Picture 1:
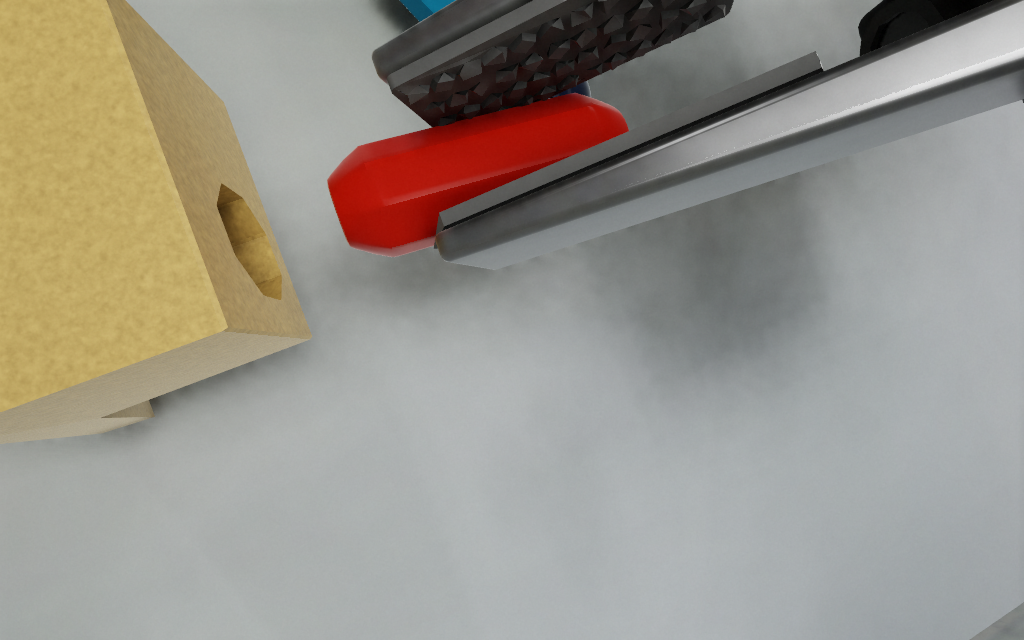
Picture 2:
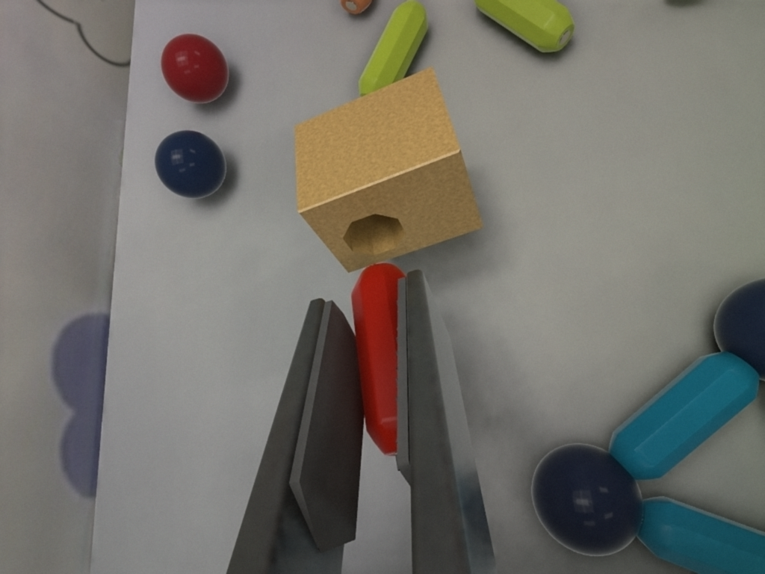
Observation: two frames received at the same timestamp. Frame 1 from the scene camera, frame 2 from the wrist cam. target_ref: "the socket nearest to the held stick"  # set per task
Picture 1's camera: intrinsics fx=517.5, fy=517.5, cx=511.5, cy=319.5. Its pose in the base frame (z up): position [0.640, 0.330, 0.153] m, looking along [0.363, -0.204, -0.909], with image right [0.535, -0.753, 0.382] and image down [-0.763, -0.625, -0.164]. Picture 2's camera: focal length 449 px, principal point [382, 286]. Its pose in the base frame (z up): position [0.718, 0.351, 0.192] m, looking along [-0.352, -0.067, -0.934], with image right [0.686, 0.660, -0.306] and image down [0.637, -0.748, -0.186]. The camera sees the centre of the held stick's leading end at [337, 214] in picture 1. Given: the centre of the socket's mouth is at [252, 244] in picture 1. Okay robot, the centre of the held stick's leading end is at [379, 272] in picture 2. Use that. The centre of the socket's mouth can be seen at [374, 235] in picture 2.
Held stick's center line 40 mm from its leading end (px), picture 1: [563, 153]
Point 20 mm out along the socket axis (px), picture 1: [373, 201]
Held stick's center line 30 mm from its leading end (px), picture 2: [394, 370]
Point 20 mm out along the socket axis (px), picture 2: [382, 289]
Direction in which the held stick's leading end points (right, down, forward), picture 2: [-0.13, -0.88, 0.45]
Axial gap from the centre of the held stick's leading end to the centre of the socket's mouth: 14.0 mm
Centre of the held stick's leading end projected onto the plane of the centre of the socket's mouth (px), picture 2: [374, 235]
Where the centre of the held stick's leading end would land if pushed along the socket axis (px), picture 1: [252, 244]

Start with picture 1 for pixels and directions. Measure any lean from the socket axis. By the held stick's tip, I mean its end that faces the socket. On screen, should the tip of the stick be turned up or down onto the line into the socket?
down

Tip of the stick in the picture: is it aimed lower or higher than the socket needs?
higher

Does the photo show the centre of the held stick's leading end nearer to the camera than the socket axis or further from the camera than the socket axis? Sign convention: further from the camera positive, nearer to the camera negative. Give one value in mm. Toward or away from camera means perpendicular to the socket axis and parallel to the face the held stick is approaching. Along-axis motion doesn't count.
-0.1

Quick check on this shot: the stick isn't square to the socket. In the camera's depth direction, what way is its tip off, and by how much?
Toward the camera, 5°

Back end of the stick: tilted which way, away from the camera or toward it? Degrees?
Away from the camera, 5°
